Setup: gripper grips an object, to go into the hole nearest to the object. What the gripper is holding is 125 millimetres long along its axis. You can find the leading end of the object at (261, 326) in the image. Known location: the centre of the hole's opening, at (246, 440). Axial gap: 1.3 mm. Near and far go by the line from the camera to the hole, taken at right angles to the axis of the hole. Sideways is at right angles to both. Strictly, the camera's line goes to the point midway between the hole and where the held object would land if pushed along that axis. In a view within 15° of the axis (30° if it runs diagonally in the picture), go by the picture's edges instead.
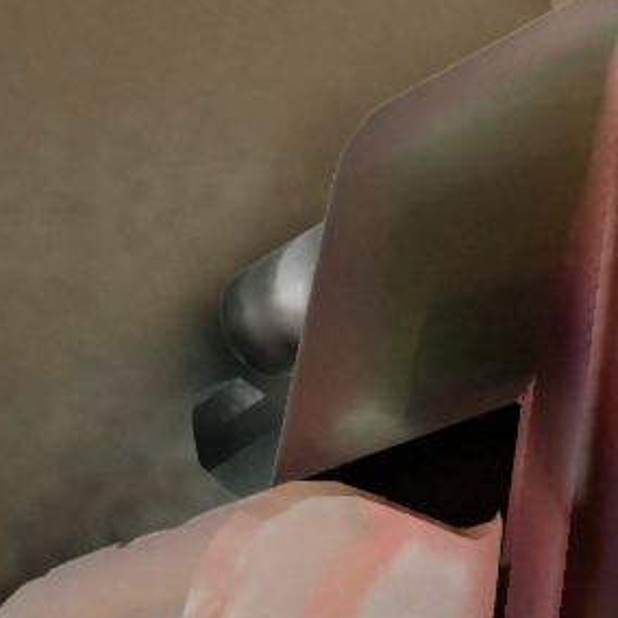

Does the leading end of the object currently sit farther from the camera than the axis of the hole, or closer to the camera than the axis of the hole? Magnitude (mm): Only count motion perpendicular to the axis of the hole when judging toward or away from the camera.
Farther, 5 mm

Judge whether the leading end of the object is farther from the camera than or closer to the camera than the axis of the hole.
Farther

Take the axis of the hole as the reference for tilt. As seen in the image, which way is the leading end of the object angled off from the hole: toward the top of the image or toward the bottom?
top

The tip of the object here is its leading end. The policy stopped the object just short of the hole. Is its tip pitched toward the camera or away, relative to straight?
Its tip is pitched away from the camera.

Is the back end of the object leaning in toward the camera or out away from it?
toward

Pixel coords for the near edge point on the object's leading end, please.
(224, 350)

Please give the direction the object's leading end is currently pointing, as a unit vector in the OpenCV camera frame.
[-0.68, 0.38, 0.63]

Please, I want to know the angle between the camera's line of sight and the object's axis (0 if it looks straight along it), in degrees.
43°

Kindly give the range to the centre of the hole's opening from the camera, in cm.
11.1 cm

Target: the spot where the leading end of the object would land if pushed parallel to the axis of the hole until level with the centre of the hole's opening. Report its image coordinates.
(248, 335)
